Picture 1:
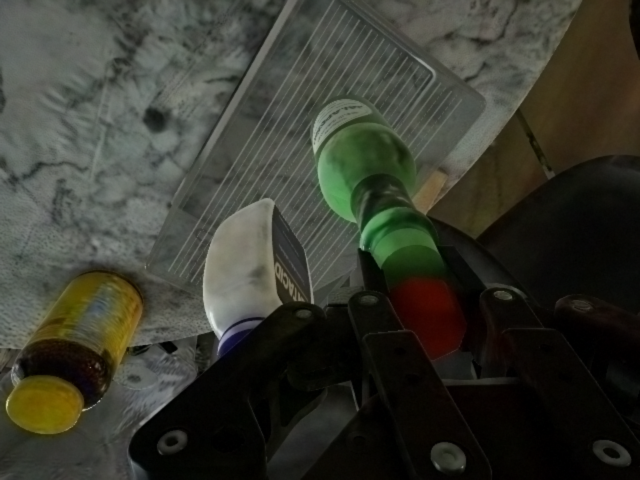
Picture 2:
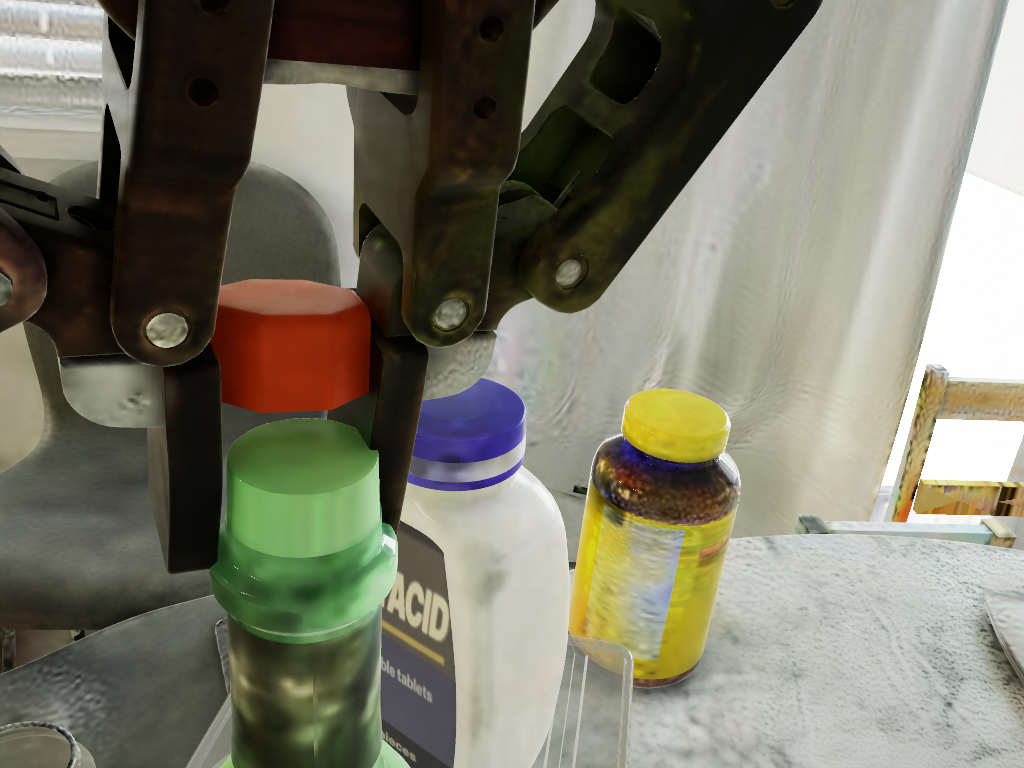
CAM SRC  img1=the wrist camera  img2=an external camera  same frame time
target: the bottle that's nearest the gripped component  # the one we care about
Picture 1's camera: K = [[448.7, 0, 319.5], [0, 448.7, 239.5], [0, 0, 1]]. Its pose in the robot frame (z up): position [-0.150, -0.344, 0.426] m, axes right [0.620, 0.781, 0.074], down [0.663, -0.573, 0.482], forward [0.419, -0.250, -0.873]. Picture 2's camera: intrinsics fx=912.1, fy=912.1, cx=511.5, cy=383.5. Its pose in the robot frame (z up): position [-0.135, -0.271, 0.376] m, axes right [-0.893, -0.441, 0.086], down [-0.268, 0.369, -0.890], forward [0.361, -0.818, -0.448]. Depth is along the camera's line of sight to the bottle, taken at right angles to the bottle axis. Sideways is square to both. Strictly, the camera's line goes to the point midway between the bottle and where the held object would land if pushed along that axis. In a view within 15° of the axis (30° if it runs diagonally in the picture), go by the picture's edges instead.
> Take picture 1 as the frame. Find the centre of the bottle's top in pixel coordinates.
(411, 273)
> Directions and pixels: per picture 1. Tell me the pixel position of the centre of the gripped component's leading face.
(419, 305)
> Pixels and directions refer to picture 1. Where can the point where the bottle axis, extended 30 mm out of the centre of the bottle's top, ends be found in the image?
(439, 333)
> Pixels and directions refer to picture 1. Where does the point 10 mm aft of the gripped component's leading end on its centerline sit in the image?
(425, 328)
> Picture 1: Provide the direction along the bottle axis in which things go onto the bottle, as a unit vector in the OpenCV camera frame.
[-0.07, -0.48, 0.87]
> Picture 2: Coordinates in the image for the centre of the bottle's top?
(303, 453)
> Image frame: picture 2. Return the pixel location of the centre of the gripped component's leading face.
(284, 384)
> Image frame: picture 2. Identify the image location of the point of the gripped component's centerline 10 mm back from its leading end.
(285, 319)
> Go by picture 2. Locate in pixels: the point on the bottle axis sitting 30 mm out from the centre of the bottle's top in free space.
(300, 259)
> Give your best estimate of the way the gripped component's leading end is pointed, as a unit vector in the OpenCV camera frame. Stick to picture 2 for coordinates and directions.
[-0.08, 0.94, 0.32]
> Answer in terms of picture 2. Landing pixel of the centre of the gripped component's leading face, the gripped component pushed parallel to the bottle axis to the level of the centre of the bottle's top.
(286, 431)
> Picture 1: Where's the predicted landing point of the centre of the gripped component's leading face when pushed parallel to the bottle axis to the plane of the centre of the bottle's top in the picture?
(412, 290)
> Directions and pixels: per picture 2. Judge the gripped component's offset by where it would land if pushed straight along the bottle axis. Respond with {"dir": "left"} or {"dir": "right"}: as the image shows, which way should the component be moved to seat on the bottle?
{"dir": "right"}
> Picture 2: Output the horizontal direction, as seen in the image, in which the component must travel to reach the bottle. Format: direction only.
right
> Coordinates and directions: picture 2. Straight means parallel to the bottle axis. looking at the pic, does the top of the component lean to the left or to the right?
right
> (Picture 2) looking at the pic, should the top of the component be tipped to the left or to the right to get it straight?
left
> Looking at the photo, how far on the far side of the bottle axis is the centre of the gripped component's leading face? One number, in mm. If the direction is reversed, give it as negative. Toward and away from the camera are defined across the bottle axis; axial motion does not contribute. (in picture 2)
7
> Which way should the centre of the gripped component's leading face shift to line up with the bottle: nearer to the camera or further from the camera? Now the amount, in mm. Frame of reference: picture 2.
7 mm nearer
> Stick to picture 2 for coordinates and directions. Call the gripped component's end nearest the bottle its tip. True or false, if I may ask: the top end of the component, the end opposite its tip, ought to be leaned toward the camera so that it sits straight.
True
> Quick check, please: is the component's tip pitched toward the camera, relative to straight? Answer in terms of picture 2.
Yes
